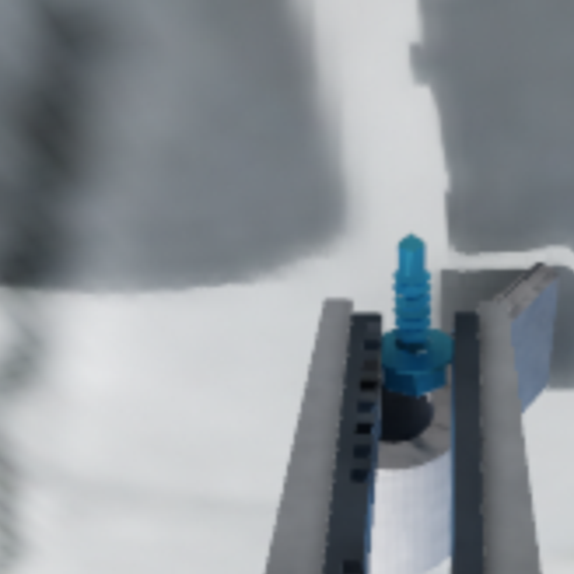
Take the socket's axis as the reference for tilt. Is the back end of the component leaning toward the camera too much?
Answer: No

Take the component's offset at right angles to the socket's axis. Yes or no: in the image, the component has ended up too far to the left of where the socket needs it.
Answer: No

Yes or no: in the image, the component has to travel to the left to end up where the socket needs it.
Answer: Yes

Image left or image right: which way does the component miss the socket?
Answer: Image right
